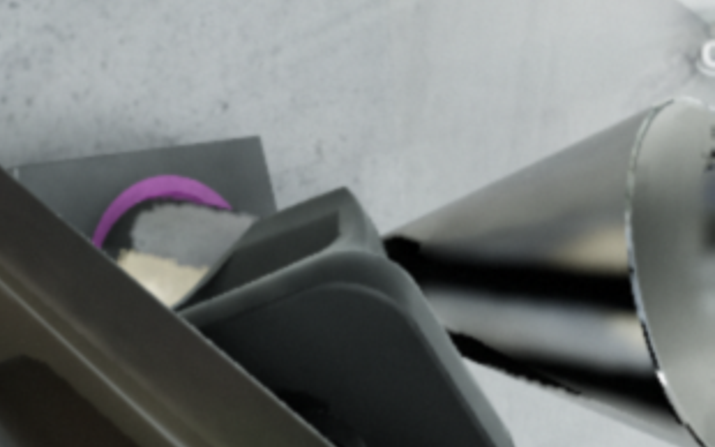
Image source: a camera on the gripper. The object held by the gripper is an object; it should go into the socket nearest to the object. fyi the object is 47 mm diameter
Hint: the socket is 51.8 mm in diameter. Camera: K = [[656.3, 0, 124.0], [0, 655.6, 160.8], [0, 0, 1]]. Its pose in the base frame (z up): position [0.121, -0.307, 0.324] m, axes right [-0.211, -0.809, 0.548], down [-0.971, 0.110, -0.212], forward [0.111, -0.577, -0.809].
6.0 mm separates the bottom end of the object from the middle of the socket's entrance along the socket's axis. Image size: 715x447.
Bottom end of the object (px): (174, 284)
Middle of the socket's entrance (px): (181, 284)
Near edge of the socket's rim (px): (101, 292)
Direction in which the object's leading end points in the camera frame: [-0.48, 0.17, 0.86]
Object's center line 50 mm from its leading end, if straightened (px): (327, 269)
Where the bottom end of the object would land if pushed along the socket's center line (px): (160, 285)

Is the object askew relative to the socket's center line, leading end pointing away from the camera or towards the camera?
Away

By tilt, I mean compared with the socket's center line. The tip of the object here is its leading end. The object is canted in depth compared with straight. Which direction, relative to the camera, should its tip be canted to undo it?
Toward the camera

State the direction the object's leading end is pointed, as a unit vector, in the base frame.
[0.03, -0.09, -1.00]

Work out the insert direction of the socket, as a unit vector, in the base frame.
[0.00, 0.00, -1.00]

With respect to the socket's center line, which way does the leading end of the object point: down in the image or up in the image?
Up

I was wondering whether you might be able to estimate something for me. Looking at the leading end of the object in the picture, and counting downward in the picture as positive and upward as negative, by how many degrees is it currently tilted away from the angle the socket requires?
-3°

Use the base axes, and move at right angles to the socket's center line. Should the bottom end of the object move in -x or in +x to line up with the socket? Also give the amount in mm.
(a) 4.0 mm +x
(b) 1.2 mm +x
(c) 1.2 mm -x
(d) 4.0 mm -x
c

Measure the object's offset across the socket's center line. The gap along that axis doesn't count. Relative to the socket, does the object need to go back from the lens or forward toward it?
Back from the lens, 7.2 mm.

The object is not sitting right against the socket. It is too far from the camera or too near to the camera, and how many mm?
Too near to the camera, by 7.2 mm.
